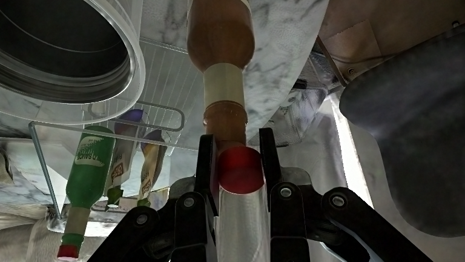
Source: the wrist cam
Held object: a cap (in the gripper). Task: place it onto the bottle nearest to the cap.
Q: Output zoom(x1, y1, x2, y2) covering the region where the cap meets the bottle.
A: zoom(190, 100, 300, 210)
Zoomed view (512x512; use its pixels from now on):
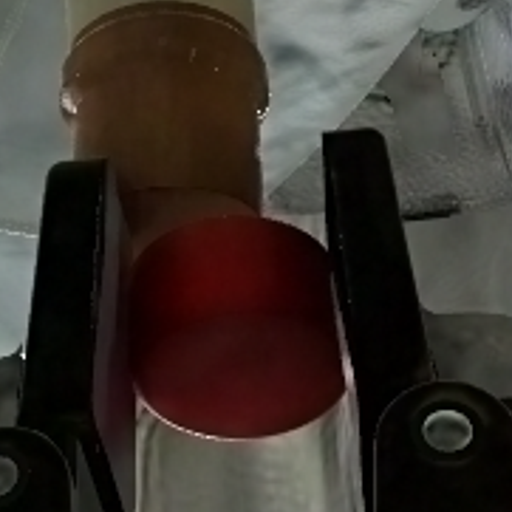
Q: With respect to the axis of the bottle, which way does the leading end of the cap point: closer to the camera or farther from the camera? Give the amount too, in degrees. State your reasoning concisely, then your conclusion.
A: Leading end at [233, 289]
10 mm back along its center line: [235, 362]
If it were straight, that would be at [237, 371]
The difference has a component of 7.7 px closer to the camera
At about 3.76 px/mm, that's 7.7 / 3.76 = 2.0 mm
Its back end leans asin(2.0 / 10) = 12° that way, so its leading end points farther from the camera
=> Farther, 12°
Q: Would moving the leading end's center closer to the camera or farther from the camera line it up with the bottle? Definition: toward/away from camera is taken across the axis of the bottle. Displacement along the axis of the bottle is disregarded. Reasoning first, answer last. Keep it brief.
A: Leading end at [233, 289], bottle at [170, 236]
Gap along the axis ≈ 8.5 mm
Pushed straight on, it lands at [230, 223]
Its miss has a component of 10.4 px closer to the camera
Scale that way ≈ 4.2 px/mm
Offset = 10.4 / 4.2 = 2.5 mm
=> Farther
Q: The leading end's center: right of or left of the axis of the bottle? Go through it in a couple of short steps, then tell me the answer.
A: Leading end at [233, 289], bottle at [170, 236]
Gap along the axis ≈ 8.5 mm
Pushed straight on, it lands at [230, 223]
Its miss has a component of 60.1 px right
Scale that way ≈ 8.55 px/mm
Offset = 60.1 / 8.55 = 7.0 mm
=> Right
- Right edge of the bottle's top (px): [266, 232]
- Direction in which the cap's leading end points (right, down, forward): [-0.01, -0.71, 0.70]
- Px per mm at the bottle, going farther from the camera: 4.2
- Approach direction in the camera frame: [-0.03, -0.84, 0.55]
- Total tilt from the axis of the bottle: 12°
